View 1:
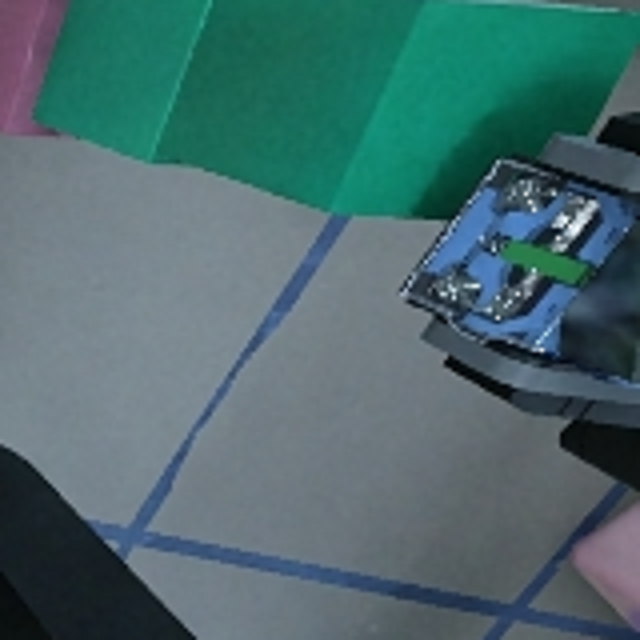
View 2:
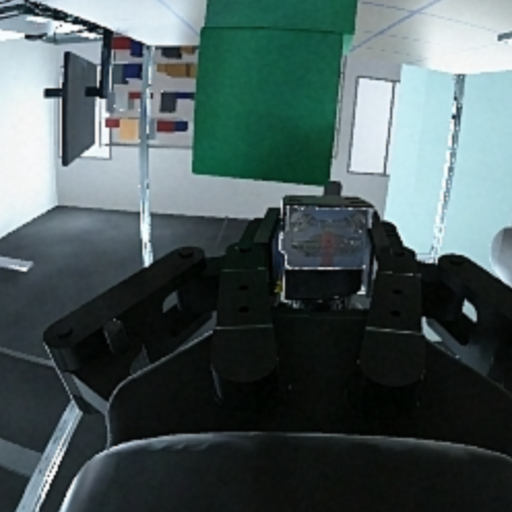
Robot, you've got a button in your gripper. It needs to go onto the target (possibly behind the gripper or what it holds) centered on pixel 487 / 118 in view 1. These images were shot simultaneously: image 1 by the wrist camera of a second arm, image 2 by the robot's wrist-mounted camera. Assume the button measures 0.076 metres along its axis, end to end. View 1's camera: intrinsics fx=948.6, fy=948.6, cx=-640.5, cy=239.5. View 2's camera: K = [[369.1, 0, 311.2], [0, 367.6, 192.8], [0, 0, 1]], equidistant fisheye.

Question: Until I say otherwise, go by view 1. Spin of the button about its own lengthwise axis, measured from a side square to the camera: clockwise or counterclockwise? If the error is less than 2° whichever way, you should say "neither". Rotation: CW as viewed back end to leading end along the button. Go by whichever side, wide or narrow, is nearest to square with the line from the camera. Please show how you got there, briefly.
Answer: Across its leading end, its midline runs from (435, 307) to (546, 159)
Square to the camera, that would run from (430, 305) to (552, 160)
So it's rolled about 6° counterclockwise
So: Counterclockwise
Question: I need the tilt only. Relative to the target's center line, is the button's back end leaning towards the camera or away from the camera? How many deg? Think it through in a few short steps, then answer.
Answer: Leading end at (489, 235)
20 mm back along its center line: (612, 278)
If it were straight, that would be at (604, 272)
The difference has a component of 11.2 px away from the camera
At about 4.49 px/mm, that's 11.2 / 4.49 = 2.5 mm
Its back end leans asin(2.5 / 20) = 7° that way, so its leading end points towards the camera
So: Away, 7°
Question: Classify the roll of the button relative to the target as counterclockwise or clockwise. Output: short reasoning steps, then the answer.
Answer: Across its leading end, its midline runs from (435, 307) to (546, 159)
Matched to the target, that would run from (445, 307) to (536, 158)
So it's rolled about 8° clockwise
So: Clockwise
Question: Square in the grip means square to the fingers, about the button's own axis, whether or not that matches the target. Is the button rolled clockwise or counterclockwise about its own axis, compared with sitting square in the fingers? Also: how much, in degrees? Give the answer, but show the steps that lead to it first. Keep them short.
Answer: Across its leading end, its midline runs from (435, 307) to (546, 159)
Square in the fingers, that would run from (443, 307) to (538, 158)
So it's rolled about 7° clockwise
So: Clockwise, 7°
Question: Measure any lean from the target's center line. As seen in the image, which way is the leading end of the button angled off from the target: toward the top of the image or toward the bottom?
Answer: top
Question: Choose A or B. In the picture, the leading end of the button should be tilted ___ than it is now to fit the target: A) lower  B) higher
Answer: A
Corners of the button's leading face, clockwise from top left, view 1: (499, 148), (592, 169), (480, 314), (390, 299)
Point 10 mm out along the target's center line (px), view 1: (542, 130)
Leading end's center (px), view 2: (325, 199)
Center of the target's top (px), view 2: (270, 168)
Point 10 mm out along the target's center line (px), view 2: (268, 192)
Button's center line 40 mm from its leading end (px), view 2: (321, 293)
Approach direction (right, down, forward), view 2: [0.09, -0.97, -0.24]
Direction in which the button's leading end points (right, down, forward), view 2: [0.04, -0.99, -0.12]
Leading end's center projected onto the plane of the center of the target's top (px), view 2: (328, 173)
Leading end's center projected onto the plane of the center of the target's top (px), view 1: (436, 218)
